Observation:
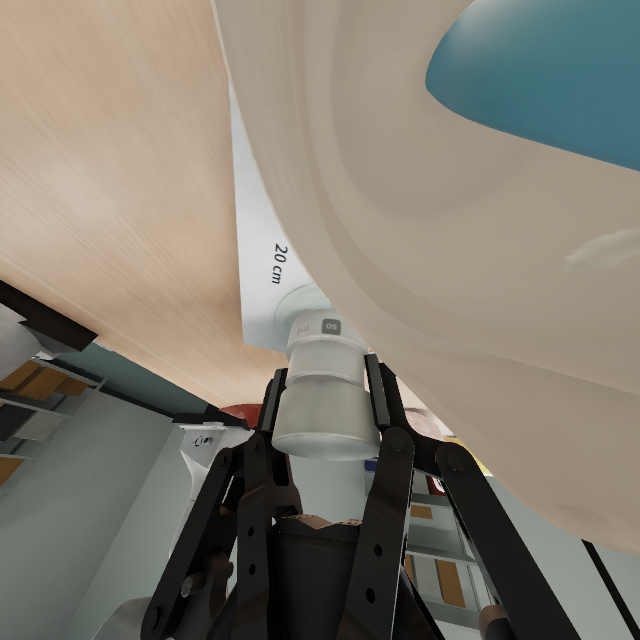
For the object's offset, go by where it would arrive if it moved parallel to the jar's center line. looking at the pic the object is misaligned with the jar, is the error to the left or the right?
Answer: to the right
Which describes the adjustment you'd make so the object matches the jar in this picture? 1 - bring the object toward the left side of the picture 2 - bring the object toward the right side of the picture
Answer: 1
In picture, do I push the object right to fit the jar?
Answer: No
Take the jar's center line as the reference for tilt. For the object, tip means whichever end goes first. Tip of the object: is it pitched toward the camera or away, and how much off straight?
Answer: Away, 4.2°
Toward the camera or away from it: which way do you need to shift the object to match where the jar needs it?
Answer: Toward
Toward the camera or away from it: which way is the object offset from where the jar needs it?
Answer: Away
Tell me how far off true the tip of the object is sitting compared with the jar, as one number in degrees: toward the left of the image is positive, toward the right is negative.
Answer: 1.6°
